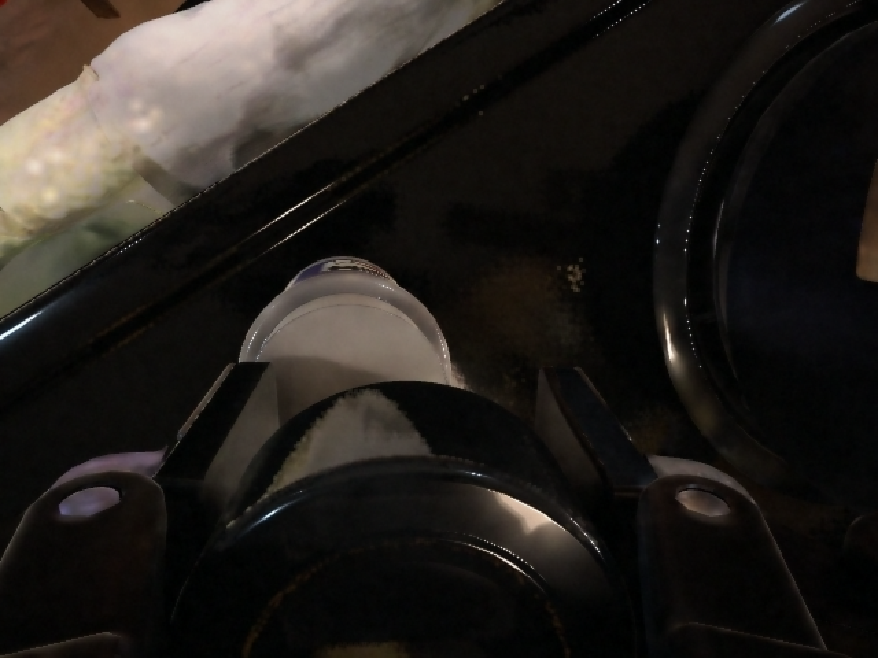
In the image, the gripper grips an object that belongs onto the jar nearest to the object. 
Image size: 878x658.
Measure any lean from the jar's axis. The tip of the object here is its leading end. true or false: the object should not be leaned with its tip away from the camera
false
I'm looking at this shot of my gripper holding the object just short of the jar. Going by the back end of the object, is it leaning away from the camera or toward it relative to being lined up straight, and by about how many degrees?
Away from the camera, 2.8°
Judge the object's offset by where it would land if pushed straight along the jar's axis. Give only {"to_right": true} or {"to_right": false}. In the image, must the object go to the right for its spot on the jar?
{"to_right": false}
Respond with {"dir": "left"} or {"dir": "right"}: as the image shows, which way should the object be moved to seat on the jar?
{"dir": "left"}
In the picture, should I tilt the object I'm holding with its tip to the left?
Yes
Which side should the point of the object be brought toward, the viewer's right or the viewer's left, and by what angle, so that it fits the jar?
The viewer's left, 6.2°
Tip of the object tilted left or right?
Right
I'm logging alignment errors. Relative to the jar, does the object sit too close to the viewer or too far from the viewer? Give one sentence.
It sits too far from the viewer.
